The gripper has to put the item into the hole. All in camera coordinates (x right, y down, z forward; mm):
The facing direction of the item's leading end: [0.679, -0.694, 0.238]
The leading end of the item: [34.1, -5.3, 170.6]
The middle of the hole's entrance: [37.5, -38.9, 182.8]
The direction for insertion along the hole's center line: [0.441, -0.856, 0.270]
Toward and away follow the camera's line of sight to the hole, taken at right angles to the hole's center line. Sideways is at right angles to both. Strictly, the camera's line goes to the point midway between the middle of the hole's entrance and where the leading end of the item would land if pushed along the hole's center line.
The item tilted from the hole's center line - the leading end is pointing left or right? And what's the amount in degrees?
Right, 17 degrees
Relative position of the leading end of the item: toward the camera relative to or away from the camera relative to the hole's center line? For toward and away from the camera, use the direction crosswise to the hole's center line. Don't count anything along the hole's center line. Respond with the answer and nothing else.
Toward
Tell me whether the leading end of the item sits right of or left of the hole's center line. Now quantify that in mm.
Right, 12.7 mm
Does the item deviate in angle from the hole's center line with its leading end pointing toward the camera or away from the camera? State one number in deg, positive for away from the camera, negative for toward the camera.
1
